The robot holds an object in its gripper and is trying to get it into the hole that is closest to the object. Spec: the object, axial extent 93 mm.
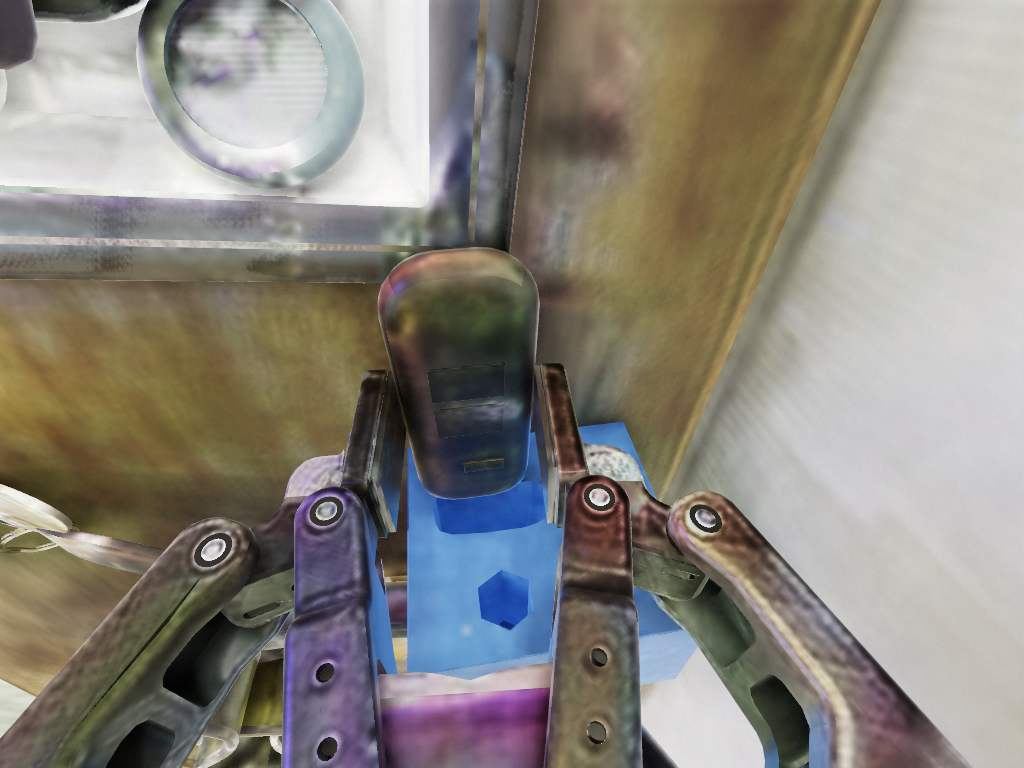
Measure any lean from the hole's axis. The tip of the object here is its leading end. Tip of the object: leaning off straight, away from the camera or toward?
Away
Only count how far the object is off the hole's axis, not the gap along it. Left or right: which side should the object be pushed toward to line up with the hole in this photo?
right
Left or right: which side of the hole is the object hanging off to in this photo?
left
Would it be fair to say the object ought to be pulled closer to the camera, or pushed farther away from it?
pulled
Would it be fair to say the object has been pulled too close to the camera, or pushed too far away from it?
pushed
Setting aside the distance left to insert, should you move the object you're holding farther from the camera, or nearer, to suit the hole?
Nearer
